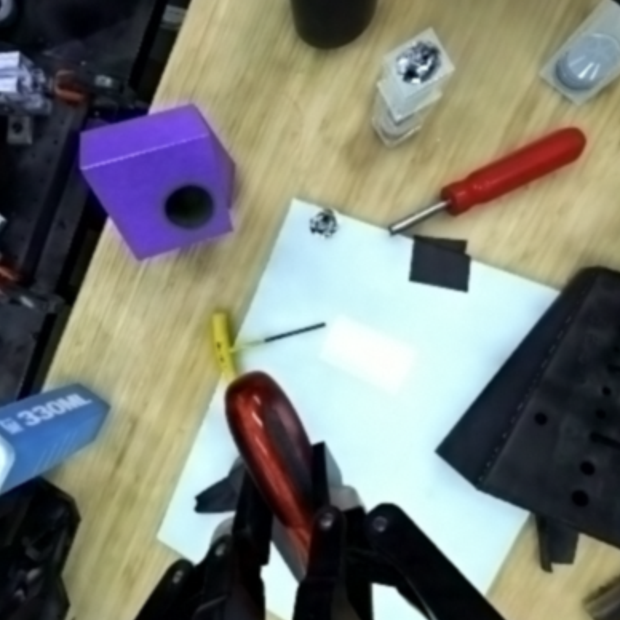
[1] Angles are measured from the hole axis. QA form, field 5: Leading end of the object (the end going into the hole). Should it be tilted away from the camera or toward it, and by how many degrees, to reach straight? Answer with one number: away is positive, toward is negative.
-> 39°

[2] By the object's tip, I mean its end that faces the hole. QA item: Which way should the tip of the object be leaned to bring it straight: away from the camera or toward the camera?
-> The tip should be leaned 39° away from the camera.

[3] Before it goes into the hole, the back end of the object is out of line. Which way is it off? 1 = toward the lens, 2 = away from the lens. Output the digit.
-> 2

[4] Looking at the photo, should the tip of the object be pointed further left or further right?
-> It should be pointed further right.

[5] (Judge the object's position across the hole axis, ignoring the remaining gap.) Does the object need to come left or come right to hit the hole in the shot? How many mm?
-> Right, 2.8 mm
